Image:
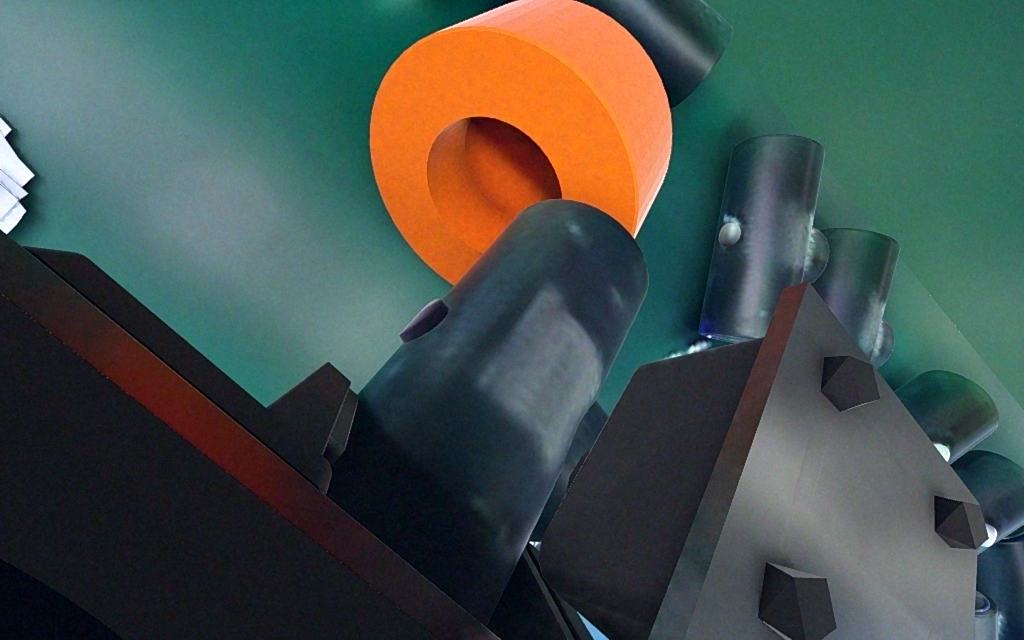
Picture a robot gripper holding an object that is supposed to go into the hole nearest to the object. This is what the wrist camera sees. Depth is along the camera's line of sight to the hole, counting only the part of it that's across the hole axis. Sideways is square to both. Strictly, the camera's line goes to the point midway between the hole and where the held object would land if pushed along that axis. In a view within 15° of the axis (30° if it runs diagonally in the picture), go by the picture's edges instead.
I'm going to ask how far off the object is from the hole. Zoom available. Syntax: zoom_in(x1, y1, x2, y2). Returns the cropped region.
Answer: zoom_in(300, 30, 890, 620)
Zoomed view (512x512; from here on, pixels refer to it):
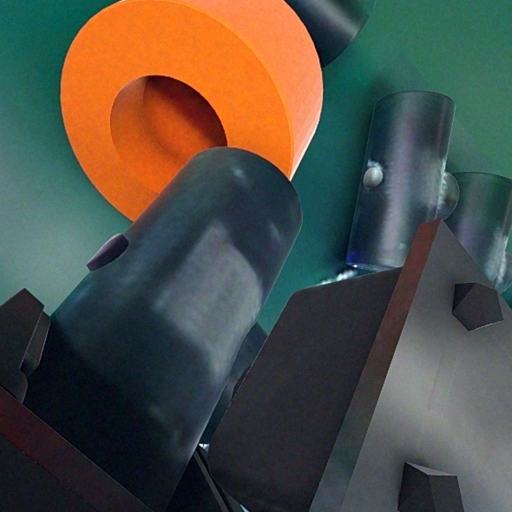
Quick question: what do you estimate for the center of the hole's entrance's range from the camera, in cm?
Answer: 17.8 cm
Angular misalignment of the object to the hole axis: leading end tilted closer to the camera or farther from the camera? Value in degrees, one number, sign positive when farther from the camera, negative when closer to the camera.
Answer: -5
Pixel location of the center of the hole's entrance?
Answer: (166, 142)
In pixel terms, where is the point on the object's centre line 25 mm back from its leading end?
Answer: (209, 247)
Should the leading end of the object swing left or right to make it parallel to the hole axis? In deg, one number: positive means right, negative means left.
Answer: 0
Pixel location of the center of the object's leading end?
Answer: (238, 203)
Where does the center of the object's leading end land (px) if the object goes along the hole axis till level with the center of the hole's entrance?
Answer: (253, 179)
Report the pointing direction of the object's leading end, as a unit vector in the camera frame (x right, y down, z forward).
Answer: [0.46, -0.64, 0.61]
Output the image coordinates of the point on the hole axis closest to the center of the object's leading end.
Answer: (145, 162)
